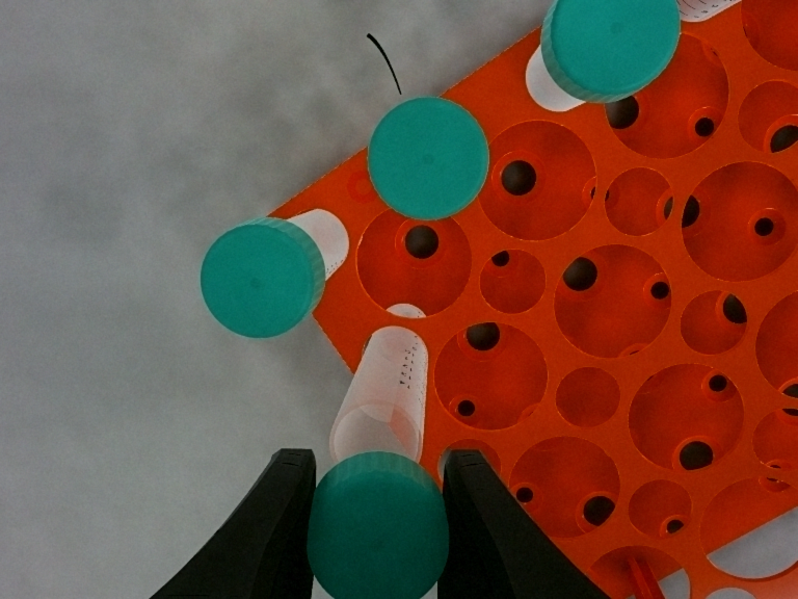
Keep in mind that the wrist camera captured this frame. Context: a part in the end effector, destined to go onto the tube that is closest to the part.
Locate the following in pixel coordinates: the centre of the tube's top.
(375, 444)
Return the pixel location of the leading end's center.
(377, 518)
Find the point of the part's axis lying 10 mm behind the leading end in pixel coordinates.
(378, 543)
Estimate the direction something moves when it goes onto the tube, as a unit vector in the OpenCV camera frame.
[0.07, -0.18, 0.98]
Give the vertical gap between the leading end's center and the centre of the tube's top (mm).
20.1 mm
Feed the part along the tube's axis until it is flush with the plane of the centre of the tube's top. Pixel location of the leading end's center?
(388, 465)
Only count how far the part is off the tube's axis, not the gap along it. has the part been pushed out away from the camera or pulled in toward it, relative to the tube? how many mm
pushed out away from the camera, 3.3 mm
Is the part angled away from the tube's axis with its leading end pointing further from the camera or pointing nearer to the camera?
further
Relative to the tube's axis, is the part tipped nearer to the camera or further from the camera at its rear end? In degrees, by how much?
nearer, 9°
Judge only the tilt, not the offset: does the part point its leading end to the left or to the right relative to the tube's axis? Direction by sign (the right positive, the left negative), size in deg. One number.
-5
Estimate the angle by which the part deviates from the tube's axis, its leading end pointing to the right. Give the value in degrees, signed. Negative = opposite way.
-5
